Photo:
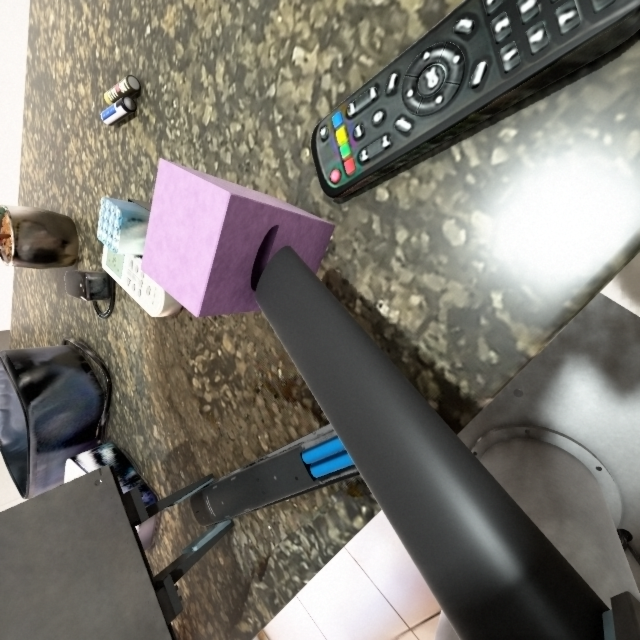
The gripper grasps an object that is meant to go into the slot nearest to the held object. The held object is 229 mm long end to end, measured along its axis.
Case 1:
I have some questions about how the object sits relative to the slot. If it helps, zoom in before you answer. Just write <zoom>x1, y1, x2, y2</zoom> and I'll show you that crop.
<zoom>160, 140, 550, 530</zoom>
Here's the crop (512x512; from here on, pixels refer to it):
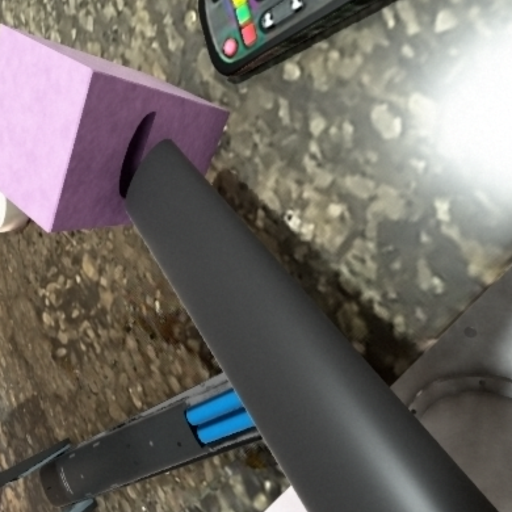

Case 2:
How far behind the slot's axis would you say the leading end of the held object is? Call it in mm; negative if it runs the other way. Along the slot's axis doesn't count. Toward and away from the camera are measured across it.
3.4

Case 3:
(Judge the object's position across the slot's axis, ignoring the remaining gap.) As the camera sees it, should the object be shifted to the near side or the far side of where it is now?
the near side

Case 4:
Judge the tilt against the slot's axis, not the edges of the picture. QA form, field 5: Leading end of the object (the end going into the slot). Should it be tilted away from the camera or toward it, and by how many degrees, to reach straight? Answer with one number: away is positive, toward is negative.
-13°

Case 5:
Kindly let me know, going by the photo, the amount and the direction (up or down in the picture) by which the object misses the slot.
Down, 5.1 mm

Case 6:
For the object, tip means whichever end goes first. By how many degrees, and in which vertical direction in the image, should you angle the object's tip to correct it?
15° down

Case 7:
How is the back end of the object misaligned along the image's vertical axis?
Tilted down
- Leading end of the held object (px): [142, 177]
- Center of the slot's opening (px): [133, 157]
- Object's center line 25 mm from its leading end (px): [168, 214]
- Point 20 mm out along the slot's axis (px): [167, 178]
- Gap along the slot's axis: 6.5 mm
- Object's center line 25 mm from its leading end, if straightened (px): [186, 205]
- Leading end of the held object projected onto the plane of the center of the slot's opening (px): [131, 170]
